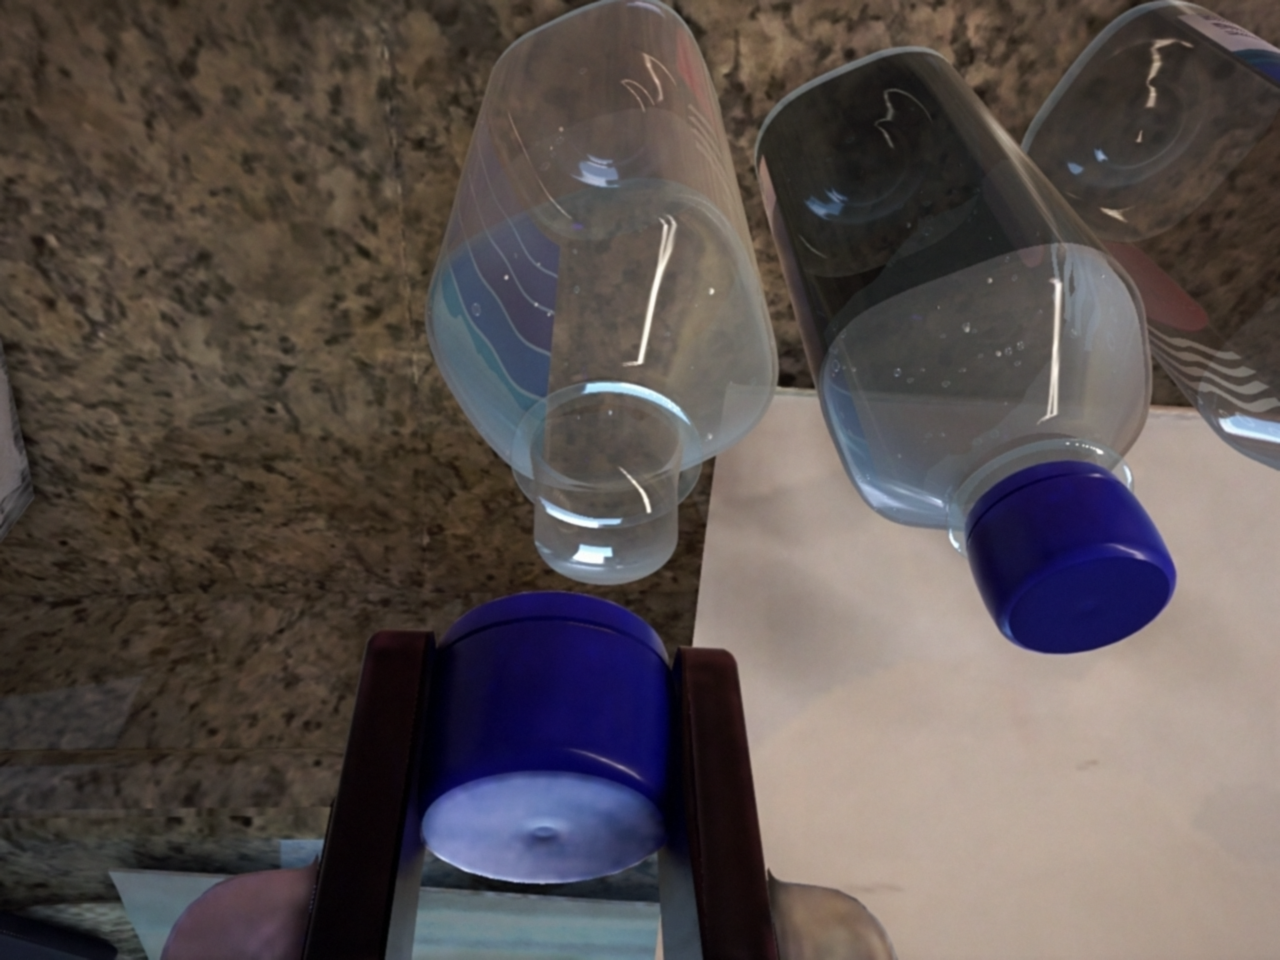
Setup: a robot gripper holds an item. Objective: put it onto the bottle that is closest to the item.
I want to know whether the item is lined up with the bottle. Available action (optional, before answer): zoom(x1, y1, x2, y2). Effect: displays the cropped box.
zoom(190, 280, 870, 960)
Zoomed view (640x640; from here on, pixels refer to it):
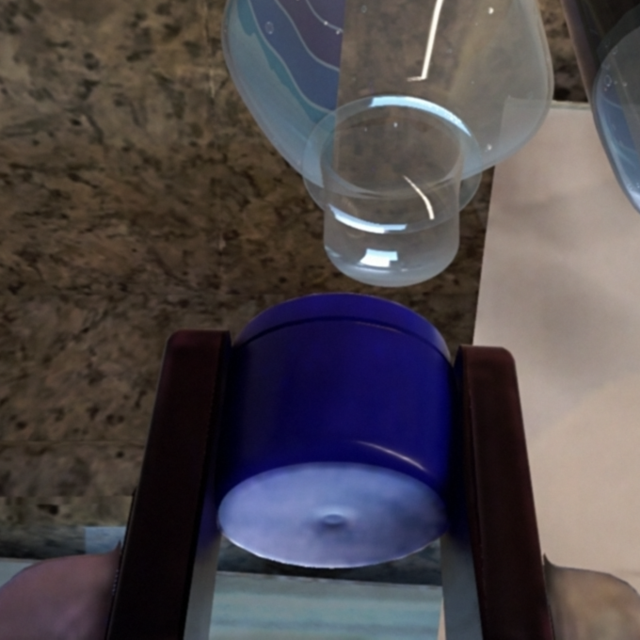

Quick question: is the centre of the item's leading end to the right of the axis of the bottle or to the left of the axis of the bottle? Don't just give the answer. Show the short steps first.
Leading end at (341, 359), bottle at (391, 243)
Gap along the axis ≈ 30.8 mm
Pushed straight on, it lands at (350, 197)
Its miss has a component of 41.8 px to the left
Scale that way ≈ 6.14 px/mm
Offset = 41.8 / 6.14 = 6.8 mm
So: left

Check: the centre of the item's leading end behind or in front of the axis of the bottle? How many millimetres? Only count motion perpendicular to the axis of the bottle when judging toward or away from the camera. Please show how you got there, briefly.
Leading end at (341, 359), bottle at (391, 243)
Gap along the axis ≈ 30.8 mm
Pushed straight on, it lands at (350, 197)
Its miss has a component of 43.9 px toward the viewer
Scale that way ≈ 4.32 px/mm
Offset = 43.9 / 4.32 = 10.2 mm
So: in front, 10.2 mm
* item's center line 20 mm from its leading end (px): (334, 504)
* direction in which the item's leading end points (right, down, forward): [-0.03, -0.68, 0.73]
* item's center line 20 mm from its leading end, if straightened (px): (332, 505)
